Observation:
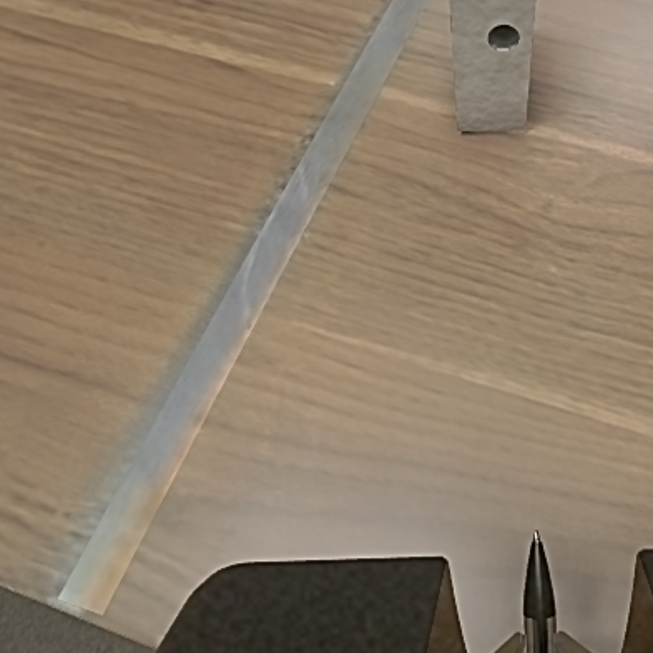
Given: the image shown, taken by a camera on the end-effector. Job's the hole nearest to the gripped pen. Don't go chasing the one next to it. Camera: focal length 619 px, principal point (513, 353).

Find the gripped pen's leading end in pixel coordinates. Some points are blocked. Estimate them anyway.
(536, 530)

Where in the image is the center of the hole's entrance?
(503, 38)

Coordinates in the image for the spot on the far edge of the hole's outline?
(504, 51)

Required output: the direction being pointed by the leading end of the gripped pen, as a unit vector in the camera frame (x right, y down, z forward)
[-0.04, -0.99, 0.10]

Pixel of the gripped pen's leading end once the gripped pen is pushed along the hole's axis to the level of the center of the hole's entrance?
(509, 44)

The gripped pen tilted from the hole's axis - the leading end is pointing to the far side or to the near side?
Near side

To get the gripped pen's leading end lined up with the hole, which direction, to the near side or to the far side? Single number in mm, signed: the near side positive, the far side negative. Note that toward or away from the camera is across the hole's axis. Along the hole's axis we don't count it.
3

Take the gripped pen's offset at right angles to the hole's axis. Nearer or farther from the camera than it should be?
farther

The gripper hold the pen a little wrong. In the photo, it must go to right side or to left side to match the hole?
Left side

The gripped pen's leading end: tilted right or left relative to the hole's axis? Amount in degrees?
Right, 1 degree
